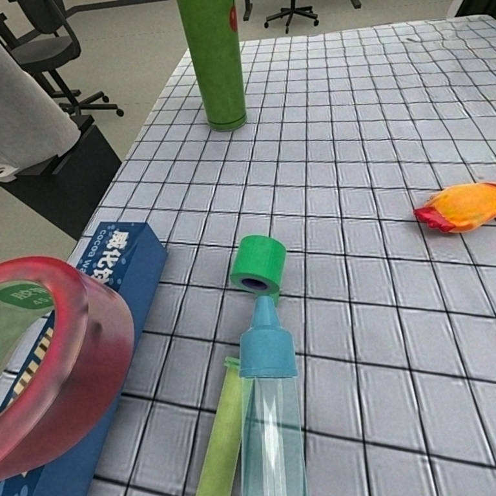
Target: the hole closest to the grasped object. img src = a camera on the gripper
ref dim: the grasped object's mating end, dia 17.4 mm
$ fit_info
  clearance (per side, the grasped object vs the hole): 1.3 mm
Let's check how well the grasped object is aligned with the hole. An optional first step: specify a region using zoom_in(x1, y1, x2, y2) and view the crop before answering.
zoom_in(220, 260, 340, 380)
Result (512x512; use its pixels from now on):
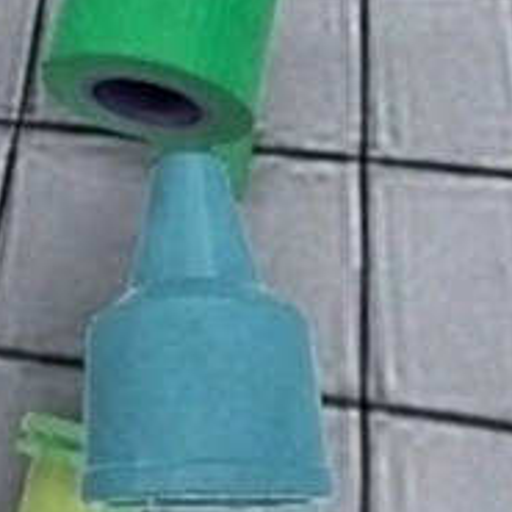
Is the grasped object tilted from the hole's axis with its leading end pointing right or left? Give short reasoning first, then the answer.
Leading end at (189, 162)
30 mm back along its center line: (199, 360)
If it were straight, that would be at (148, 355)
The difference has a component of 50.0 px right
At about 6.9 px/mm, that's 50.0 / 6.9 = 7.2 mm
Its rear end leans asin(7.2 / 30) = 14° that way, so its leading end points left
Answer: left
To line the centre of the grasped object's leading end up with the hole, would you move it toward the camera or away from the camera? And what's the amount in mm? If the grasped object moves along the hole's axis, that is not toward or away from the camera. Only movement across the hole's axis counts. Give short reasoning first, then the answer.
Leading end at (189, 162), hole at (145, 103)
Gap along the axis ≈ 10.0 mm
Pushed straight in, it lands at (200, 105)
Its miss has a component of 10.9 px toward the camera
Scale that way ≈ 2.1 px/mm
Offset = 10.9 / 2.1 = 5.2 mm
Answer: away, 5.2 mm
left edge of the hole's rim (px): (90, 90)
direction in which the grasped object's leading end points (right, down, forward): [-0.01, -0.84, 0.54]
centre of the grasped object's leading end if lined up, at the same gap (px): (132, 158)
